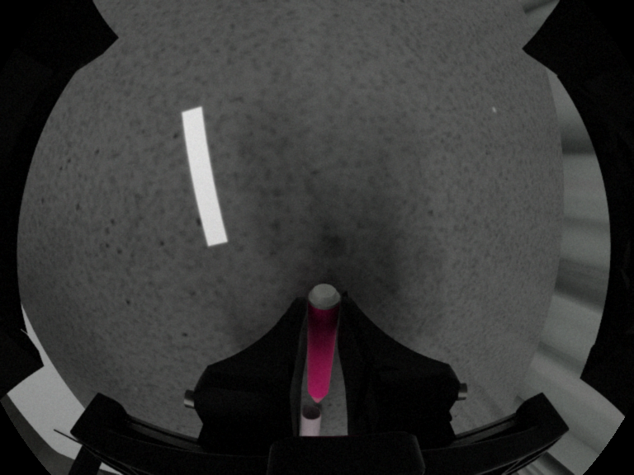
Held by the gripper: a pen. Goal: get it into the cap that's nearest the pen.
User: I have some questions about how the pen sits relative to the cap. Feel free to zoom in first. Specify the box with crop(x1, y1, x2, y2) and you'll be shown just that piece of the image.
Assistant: crop(270, 350, 370, 450)
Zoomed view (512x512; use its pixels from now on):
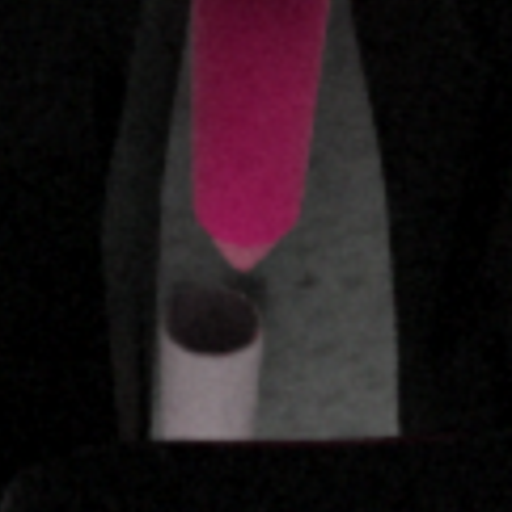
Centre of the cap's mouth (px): (212, 321)
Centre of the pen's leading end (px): (242, 264)
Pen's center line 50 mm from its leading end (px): (253, 107)
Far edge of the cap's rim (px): (214, 288)
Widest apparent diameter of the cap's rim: 91 px
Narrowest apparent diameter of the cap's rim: 66 px
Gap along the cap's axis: 10.0 mm
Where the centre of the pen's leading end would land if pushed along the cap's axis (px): (240, 300)
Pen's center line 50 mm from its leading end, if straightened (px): (256, 36)
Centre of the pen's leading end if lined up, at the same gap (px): (214, 285)
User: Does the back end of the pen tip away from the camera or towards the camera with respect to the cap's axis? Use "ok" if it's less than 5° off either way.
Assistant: Towards
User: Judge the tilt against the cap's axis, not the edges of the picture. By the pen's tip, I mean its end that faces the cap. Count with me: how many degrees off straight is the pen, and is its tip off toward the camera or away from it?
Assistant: 15 degrees, away from the camera.
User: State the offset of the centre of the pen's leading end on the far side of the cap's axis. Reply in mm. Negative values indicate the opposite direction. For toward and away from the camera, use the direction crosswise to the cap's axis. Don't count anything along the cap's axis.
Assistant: +4.9
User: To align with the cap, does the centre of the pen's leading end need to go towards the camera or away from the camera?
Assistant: Towards
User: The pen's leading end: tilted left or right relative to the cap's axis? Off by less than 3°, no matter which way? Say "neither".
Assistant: neither
